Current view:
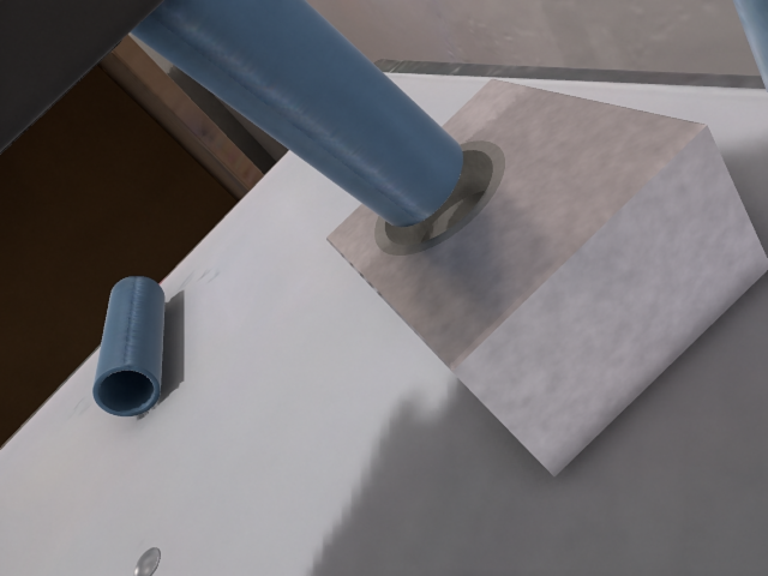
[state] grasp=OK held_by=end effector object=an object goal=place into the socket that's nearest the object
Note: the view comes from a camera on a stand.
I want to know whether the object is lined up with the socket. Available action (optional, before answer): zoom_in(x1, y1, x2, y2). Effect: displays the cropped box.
zoom_in(140, 0, 590, 450)
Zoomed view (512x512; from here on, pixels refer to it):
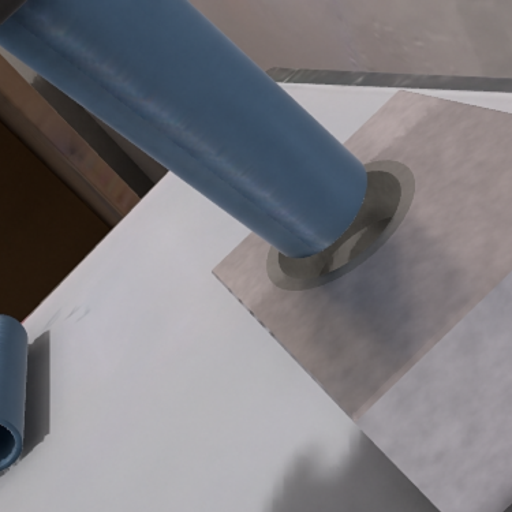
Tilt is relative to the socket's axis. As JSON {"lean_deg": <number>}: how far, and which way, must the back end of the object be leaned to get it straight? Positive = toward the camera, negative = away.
{"lean_deg": -8}
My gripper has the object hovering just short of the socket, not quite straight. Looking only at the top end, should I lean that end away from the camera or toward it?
Away from the camera.
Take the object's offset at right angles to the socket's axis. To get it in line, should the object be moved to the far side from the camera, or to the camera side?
To the far side from the camera, 0.8 mm.
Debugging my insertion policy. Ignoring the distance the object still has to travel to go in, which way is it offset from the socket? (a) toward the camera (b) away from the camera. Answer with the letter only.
a
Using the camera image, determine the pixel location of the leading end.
(319, 207)
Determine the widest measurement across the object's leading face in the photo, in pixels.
121
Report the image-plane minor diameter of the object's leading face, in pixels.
68
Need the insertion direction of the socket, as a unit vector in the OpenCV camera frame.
[0.59, 0.62, 0.53]
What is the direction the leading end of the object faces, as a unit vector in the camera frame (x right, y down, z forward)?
[0.67, 0.43, 0.61]
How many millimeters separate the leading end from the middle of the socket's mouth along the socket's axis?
5.4 mm
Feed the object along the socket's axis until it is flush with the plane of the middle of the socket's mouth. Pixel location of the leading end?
(335, 227)
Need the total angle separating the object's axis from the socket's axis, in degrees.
12
